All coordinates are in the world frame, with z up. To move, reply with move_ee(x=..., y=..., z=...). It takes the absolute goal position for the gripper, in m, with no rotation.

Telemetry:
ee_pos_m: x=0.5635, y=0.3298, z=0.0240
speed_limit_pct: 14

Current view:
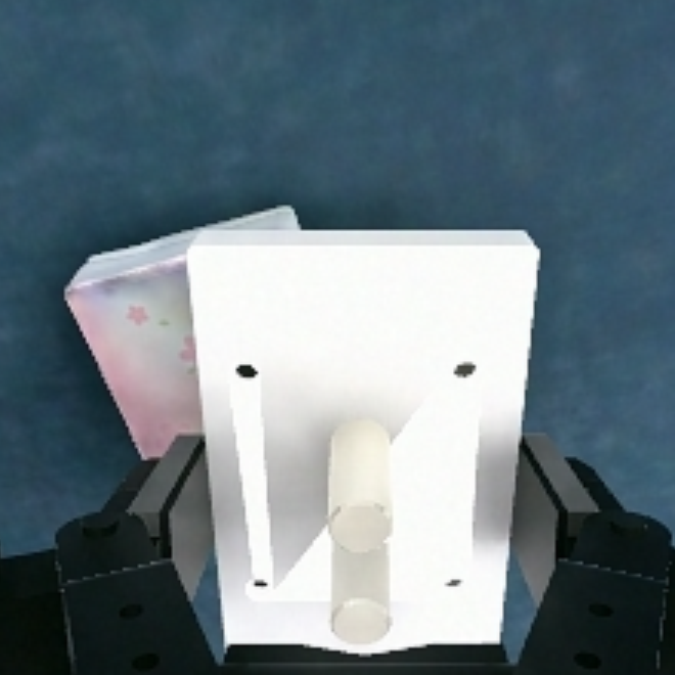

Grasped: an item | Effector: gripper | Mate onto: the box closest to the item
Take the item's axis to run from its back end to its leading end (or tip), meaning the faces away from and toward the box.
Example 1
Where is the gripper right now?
x=0.5635, y=0.3298, z=0.0240
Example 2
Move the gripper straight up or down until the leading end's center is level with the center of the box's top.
move_ee(x=0.5635, y=0.3298, z=-0.0008)
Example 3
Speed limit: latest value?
14%
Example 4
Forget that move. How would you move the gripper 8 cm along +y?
move_ee(x=0.5635, y=0.4098, z=0.0240)
